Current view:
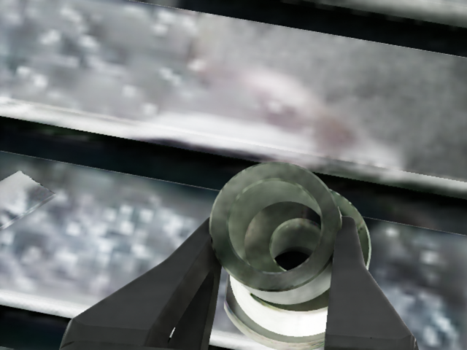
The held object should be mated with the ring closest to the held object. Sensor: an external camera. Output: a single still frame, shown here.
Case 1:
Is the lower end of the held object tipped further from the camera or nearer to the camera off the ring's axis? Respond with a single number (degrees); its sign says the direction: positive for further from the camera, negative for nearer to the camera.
15
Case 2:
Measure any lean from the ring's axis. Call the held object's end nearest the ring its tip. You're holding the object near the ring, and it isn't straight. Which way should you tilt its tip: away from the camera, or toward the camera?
toward
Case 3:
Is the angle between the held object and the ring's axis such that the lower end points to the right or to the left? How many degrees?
right, 6 degrees
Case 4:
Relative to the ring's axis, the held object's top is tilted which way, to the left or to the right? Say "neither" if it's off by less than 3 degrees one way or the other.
left
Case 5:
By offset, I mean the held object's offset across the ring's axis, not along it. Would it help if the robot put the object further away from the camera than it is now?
Yes
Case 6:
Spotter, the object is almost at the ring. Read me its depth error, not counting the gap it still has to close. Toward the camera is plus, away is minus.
+2.3 mm
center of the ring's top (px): (300, 246)
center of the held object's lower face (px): (287, 243)
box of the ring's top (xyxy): [228, 181, 371, 313]
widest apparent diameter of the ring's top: 143 px
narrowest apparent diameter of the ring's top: 131 px
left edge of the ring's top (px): (228, 241)
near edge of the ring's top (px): (295, 313)
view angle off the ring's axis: 22 degrees
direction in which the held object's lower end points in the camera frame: [0.14, 0.19, 0.97]
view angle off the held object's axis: 10 degrees
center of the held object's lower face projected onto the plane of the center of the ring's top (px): (286, 253)
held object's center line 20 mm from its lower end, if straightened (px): (289, 215)
